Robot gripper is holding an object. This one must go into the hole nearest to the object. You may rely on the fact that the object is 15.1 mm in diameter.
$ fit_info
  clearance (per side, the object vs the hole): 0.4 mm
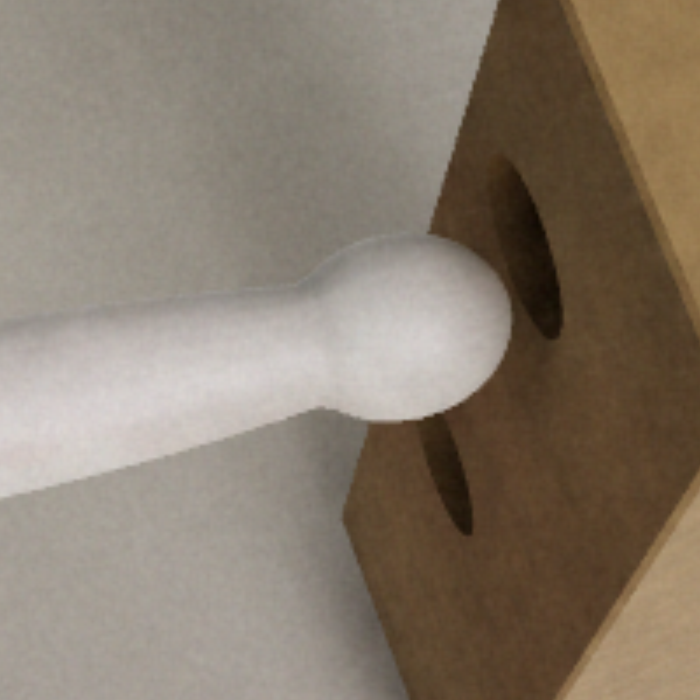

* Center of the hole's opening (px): (524, 246)
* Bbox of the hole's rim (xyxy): [487, 151, 562, 339]
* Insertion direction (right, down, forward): [0.93, -0.30, 0.22]
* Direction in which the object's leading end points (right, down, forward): [0.97, -0.19, 0.15]
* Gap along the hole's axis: 1.8 mm
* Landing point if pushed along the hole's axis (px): (530, 297)

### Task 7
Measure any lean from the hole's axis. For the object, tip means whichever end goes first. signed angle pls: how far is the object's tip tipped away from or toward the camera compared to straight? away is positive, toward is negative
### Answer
-4°

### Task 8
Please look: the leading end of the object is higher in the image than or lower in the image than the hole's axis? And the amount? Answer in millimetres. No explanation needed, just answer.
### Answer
Lower, 4.1 mm

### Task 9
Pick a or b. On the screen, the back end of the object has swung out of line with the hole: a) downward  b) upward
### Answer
b

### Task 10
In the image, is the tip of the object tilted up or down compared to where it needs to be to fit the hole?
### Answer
down

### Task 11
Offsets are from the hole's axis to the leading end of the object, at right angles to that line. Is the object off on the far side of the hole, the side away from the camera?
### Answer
Yes
